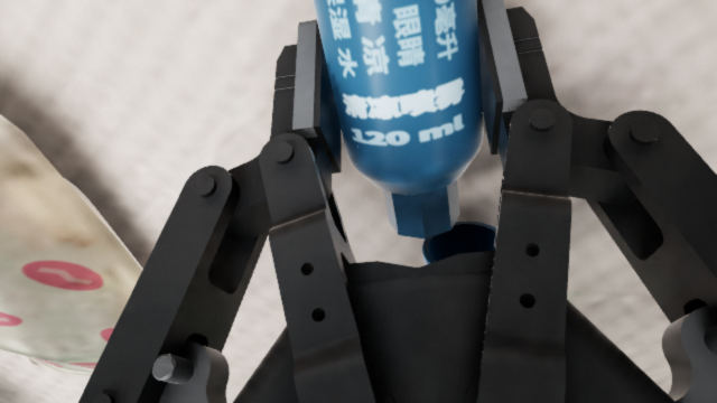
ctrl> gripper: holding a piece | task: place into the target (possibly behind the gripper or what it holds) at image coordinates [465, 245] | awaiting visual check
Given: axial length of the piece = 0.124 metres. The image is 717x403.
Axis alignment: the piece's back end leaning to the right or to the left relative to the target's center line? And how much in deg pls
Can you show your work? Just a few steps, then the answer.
Leading end at (424, 218)
50 mm back along its center line: (402, 62)
If it were straight, that would be at (407, 62)
The difference has a component of 4.7 px to the left
At about 3.83 px/mm, that's 4.7 / 3.83 = 1.2 mm
Its back end leans asin(1.2 / 50) = 1° that way, so its leading end points to the right
So: 1° left
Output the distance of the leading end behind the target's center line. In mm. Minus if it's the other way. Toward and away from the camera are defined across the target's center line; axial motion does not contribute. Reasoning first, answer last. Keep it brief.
Leading end at (424, 218), target at (465, 245)
Gap along the axis ≈ 11.0 mm
Pushed straight in, it lands at (427, 245)
Its miss has a component of 2.5 px away from the viewer
Scale that way ≈ 1.9 px/mm
Offset = 2.5 / 1.9 = 1.3 mm
So: +1.3
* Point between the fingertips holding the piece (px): (401, 45)
